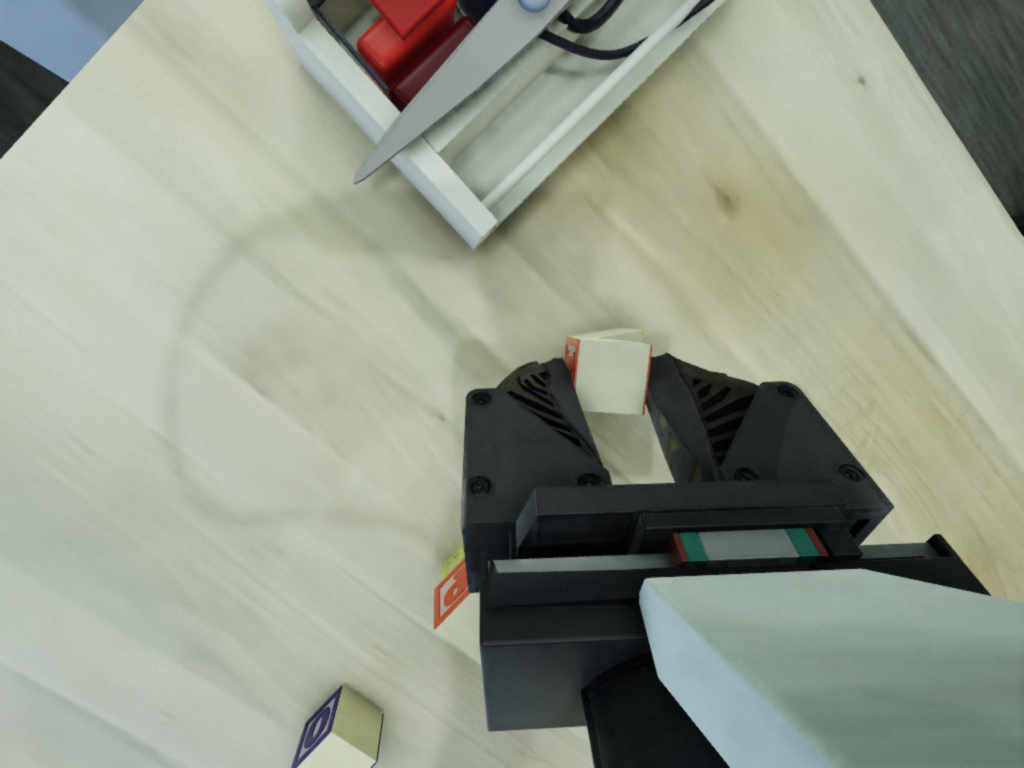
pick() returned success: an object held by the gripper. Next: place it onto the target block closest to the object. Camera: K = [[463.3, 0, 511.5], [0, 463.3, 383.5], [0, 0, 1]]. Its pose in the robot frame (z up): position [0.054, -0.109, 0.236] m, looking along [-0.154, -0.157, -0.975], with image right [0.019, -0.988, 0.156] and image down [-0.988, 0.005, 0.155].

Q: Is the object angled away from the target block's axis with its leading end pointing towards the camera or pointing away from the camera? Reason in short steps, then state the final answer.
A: If it were straight, the object would be seen about 21° from end-on
It's seen about 15° from end-on
Its rear end leans 21 - 15 = 6° towards the camera, so its leading end points away from the camera
Answer: Away

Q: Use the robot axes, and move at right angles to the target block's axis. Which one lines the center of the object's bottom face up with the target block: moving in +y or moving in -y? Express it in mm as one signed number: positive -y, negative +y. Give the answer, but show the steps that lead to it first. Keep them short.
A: Move down in the image ≈ -5.1 mm, along [-0.95, 0.31, 0.00]
Move away from the camera ≈ 10.4 mm, along [-0.31, -0.95, 0.00]
y: -5.1 × 0.31 + 10.4 × -0.95 = -11.5 mm
Answer: 11.5

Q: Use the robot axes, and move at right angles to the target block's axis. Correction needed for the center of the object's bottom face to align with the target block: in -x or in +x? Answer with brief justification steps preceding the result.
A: Move down in the image ≈ -5.1 mm, along [-0.95, 0.31, 0.00]
Move away from the camera ≈ 10.4 mm, along [-0.31, -0.95, 0.00]
x: -5.1 × -0.95 + 10.4 × -0.31 = 1.6 mm
Answer: +x

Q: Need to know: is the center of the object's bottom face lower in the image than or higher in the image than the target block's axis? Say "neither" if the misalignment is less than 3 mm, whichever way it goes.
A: Lower

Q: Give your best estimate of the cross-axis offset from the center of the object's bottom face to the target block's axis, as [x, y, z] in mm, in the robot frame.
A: [1.7, -11.5, 0.0]

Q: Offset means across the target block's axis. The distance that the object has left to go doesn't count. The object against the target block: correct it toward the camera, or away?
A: away

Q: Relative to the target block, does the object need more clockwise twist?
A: No.

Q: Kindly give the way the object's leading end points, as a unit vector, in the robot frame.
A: [-0.01, -0.11, -0.99]

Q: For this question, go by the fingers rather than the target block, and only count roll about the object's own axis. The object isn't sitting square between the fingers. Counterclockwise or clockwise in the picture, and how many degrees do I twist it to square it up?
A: Counterclockwise, 5°
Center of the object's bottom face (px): (595, 369)
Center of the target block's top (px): (616, 365)
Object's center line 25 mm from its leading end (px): (609, 376)
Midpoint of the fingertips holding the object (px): (600, 354)
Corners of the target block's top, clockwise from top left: (582, 339), (644, 329), (650, 389), (589, 400)
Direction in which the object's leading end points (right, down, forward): [-0.05, -0.14, 0.99]
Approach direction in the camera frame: [-0.16, -0.16, 0.98]
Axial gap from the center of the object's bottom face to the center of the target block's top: 2.8 mm
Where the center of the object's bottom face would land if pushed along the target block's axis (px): (593, 368)
